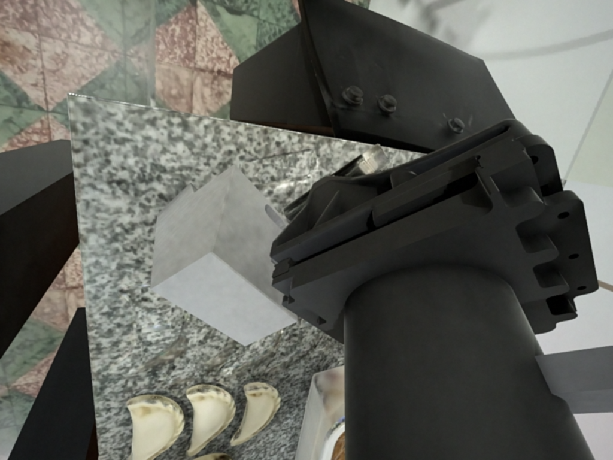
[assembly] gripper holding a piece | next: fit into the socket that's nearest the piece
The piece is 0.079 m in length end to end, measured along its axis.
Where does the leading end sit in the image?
[293, 220]

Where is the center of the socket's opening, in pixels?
[276, 218]

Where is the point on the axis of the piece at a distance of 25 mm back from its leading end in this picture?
[319, 202]

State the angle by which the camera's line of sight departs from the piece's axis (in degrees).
66°

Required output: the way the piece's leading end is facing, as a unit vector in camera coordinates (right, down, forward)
[-0.78, 0.49, 0.38]

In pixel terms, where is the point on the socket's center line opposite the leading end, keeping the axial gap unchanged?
[289, 210]

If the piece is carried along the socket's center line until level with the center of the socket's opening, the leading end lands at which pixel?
[278, 228]

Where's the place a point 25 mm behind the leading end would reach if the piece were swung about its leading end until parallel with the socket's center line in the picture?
[321, 203]

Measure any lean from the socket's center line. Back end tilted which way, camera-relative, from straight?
Toward the camera.

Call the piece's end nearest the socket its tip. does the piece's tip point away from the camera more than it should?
yes

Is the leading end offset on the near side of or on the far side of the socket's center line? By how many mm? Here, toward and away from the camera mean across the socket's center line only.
Unclear from this view: somewhere between 13.0 mm to the near side and 3.0 mm to the near side. A closer look or another angle would help.

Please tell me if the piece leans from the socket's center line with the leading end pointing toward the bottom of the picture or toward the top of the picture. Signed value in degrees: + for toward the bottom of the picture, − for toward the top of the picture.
3

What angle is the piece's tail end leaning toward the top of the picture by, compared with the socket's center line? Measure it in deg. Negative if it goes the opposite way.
3

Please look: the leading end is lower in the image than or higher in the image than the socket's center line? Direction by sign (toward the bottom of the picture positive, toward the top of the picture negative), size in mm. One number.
7.6
